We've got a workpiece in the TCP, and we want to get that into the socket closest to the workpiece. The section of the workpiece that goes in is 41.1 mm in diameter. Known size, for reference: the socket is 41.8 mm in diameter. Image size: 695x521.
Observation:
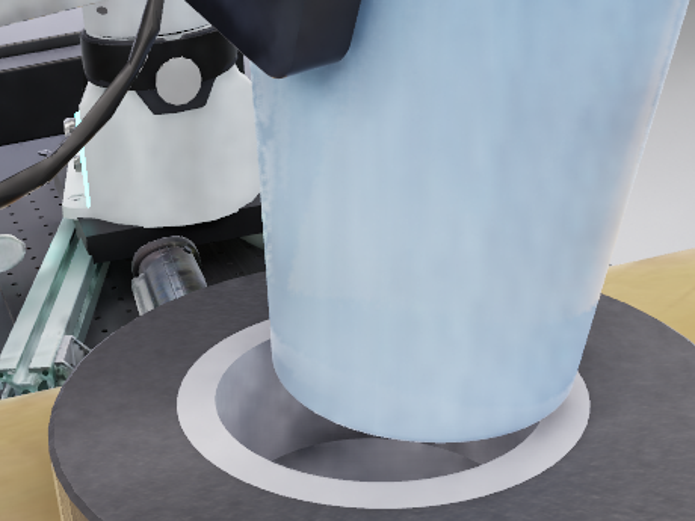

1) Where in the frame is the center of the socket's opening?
(374, 390)

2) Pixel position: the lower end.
(418, 363)

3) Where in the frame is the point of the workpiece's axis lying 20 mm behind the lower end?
(433, 221)

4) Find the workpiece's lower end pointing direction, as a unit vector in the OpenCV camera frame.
[0.06, 0.82, 0.56]

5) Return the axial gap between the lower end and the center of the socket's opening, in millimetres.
1.9 mm

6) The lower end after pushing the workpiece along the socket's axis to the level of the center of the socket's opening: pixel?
(417, 376)

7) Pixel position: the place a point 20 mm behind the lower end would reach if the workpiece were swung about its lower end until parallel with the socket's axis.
(422, 219)

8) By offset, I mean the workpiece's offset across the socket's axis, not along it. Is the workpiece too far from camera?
Yes

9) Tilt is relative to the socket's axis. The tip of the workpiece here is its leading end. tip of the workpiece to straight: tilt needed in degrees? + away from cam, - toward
-2°

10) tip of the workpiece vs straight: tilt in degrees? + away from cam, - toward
+2°

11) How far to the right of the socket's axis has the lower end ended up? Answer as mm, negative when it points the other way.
5.5

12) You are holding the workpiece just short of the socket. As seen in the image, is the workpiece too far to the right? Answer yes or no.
Yes

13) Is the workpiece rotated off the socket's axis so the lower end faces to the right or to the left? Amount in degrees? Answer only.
left, 3 degrees

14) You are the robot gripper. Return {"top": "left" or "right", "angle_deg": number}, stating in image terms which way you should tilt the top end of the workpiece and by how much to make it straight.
{"top": "left", "angle_deg": 3}
